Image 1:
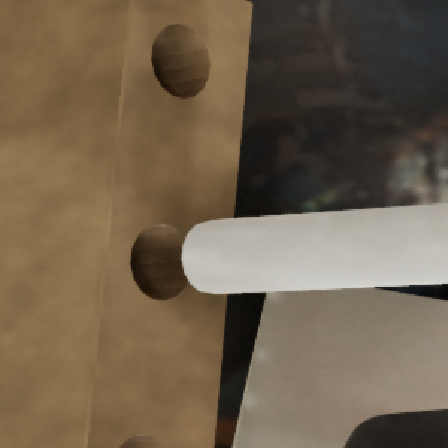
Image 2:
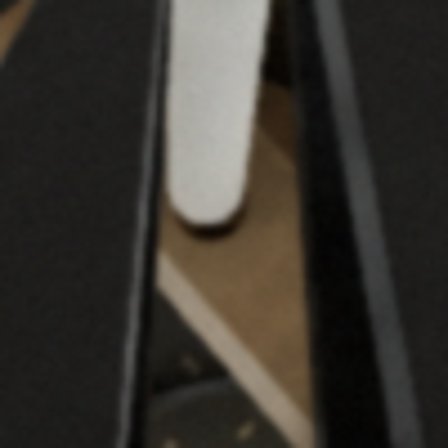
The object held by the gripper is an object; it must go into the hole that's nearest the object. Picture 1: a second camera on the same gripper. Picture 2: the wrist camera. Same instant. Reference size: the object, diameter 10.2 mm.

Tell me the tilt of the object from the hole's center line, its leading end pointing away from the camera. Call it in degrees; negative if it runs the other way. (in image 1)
-4
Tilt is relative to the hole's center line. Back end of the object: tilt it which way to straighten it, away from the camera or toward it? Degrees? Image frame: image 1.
Toward the camera, 4°
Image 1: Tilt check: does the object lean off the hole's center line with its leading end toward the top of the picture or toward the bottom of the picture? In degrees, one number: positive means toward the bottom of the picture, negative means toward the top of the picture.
-1
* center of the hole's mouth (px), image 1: [161, 261]
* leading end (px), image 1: [207, 257]
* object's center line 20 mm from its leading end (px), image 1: [319, 250]
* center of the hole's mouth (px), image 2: [209, 203]
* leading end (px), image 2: [205, 188]
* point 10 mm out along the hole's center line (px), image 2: [206, 187]
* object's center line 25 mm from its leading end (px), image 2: [208, 136]
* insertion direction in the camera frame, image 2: [0.09, 0.38, 0.92]
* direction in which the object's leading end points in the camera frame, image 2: [0.03, 0.42, 0.91]
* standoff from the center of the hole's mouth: 10 mm
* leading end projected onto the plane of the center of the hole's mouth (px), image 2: [208, 203]
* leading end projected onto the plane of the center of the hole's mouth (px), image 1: [160, 261]
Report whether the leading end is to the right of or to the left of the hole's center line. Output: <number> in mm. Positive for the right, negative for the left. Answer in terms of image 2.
0
